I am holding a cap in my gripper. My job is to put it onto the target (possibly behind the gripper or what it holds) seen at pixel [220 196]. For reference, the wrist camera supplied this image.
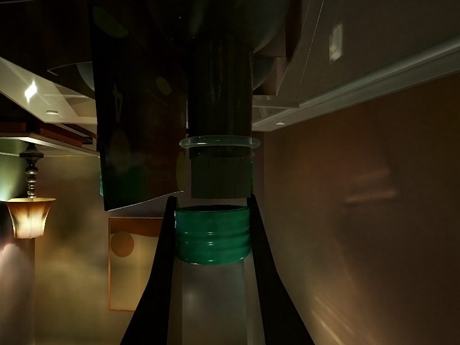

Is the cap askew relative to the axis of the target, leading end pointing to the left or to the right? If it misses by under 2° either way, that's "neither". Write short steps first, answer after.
Leading end at [212, 207]
10 mm back along its center line: [212, 237]
If it were straight, that would be at [212, 237]
The difference has a component of 0.5 px to the right
At about 2.94 px/mm, that's 0.5 / 2.94 = 0.2 mm
Its tail end leans asin(0.2 / 10) = 1° that way, so its leading end points to the left
Answer: neither

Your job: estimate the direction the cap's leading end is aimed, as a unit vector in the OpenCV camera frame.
[-0.03, -1.00, 0.02]

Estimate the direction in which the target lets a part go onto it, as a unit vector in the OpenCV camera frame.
[-0.01, -1.00, 0.01]

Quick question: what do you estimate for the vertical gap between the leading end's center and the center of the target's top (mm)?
3.9 mm

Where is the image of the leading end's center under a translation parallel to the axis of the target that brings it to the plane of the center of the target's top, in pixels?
[211, 196]
